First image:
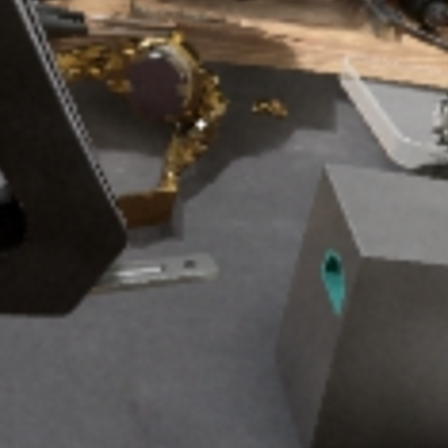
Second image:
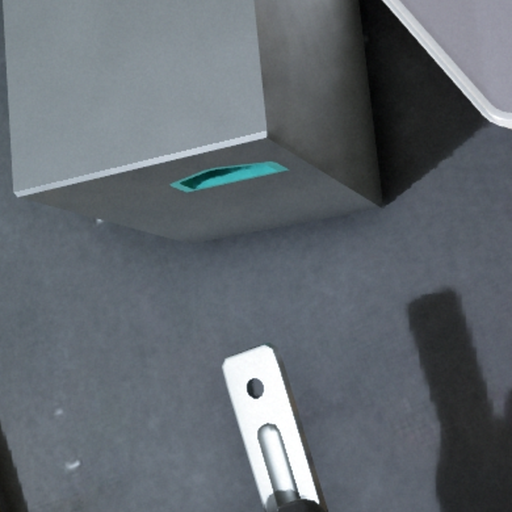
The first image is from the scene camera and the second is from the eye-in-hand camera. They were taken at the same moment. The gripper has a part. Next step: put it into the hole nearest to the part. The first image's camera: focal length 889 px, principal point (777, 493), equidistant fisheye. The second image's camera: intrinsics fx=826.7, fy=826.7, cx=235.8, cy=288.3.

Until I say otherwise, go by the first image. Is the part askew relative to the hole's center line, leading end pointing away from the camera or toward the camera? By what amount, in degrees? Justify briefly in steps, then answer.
If it were straight, the part would be seen about 80° from end-on
It's seen about 72° from end-on
Its rear end leans 80 - 72 = 8° toward the camera, so its leading end points away from the camera
Answer: Away, 8°
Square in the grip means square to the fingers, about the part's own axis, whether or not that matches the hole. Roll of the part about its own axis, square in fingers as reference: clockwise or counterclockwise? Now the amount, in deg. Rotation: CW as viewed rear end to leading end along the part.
Counterclockwise, 6°
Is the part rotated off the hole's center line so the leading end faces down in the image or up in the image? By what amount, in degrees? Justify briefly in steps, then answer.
Leading end at (216, 265)
10 mm back along its center line: (153, 272)
If it were straight, that would be at (151, 261)
The difference has a component of 10.6 px down in the image
At about 7.1 px/mm, that's 10.6 / 7.1 = 1.5 mm
Its rear end leans asin(1.5 / 10) = 9° that way, so its leading end points up in the image
Answer: Up, 9°
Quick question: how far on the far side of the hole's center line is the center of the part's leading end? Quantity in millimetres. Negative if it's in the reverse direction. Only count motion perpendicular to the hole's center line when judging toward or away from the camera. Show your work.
The first image: leading end at (216, 265), hole at (334, 275)
The second image: leading end at (246, 349), hole at (223, 175)
Let g be the gap along the axis, d the offset away from the first image's camera, and s the offset downward in the first image
s ≈ -0.4 mm
In the first image it looks 18.4 mm out along the axis: 0.95 g + 0.3 d = 18.4
In the second image it looks 0.7 mm across the axis (right is positive): -0.56 d + 0.83 s = 0.7
Solving: g = 20.0 mm, d = -1.8 mm
Answer: -1.8
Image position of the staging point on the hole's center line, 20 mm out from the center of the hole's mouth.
(212, 267)
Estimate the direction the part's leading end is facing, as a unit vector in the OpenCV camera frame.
[0.60, -0.21, 0.77]
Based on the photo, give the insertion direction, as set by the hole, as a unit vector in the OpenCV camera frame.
[0.68, -0.04, 0.73]
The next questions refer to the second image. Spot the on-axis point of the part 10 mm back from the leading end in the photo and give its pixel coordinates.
(273, 440)
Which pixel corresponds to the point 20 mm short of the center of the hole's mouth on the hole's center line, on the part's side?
(239, 352)
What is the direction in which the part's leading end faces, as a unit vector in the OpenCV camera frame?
[-0.29, -0.95, 0.16]
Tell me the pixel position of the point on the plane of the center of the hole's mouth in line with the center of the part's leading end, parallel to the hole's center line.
(229, 170)
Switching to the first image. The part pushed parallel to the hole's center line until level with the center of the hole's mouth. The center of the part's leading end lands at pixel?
(338, 273)
